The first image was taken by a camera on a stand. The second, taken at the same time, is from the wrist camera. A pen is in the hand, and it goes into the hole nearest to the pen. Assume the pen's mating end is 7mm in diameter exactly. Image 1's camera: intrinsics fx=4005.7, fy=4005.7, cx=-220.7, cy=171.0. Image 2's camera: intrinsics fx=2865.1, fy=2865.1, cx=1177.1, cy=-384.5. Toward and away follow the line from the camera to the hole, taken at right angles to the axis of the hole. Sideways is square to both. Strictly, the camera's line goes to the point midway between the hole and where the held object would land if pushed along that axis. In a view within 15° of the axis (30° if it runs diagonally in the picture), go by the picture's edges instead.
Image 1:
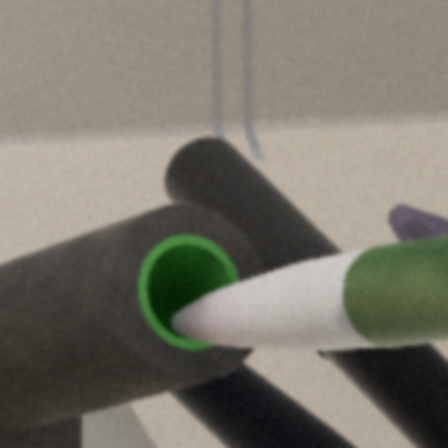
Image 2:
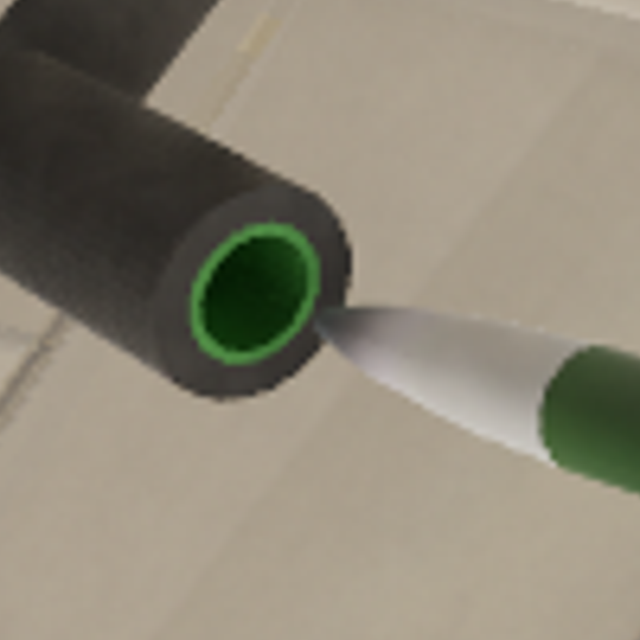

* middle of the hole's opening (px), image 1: (190, 292)
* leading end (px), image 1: (175, 324)
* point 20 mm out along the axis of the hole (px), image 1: (296, 258)
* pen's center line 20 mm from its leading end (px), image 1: (302, 307)
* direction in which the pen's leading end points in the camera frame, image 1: [-0.47, 0.11, 0.88]
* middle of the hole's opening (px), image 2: (255, 293)
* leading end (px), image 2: (317, 318)
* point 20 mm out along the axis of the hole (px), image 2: (406, 379)
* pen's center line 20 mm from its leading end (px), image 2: (481, 372)
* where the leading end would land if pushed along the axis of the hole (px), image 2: (301, 309)
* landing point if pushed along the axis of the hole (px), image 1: (163, 327)
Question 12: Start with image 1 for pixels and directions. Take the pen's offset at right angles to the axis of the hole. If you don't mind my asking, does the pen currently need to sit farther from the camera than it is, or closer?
farther
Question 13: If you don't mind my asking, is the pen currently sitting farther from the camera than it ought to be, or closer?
closer
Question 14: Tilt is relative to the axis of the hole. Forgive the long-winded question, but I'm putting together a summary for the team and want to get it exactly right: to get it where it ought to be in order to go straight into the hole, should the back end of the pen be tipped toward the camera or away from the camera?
Toward
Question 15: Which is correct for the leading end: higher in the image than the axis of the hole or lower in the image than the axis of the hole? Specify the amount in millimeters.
2 mm lower
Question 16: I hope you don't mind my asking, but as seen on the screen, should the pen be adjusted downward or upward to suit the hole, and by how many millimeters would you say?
Upward, 2 mm
